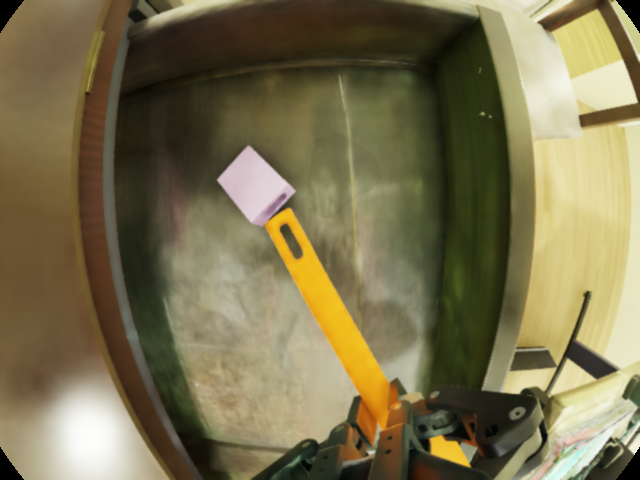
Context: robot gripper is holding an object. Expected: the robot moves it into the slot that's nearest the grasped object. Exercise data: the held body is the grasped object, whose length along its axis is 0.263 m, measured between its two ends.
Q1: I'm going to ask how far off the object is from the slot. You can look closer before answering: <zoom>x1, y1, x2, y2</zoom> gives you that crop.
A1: <zoom>190, 170, 350, 330</zoom>
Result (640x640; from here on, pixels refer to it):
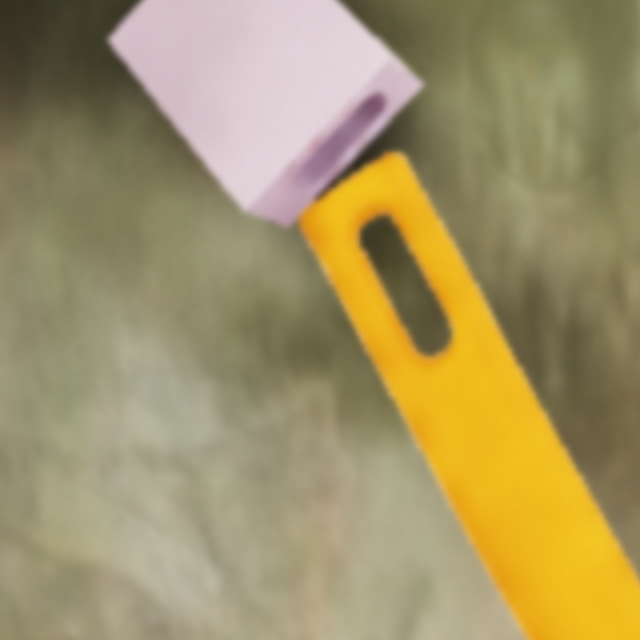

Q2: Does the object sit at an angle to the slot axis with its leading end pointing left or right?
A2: right

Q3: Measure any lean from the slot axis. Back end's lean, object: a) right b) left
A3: b

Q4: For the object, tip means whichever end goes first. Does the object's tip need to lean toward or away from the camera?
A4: It needs to lean away from the camera.

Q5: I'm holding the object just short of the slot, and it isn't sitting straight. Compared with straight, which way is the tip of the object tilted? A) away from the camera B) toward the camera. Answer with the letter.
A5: B

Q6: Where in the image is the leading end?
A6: (346, 182)

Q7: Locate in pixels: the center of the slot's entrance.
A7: (340, 141)

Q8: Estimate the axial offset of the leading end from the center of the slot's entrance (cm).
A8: 0.72 cm

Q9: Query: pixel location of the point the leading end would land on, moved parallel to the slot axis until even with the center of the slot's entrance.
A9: (321, 154)

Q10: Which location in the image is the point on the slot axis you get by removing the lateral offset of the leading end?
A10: (365, 168)

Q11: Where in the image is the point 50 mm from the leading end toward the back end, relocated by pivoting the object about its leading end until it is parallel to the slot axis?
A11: (545, 401)
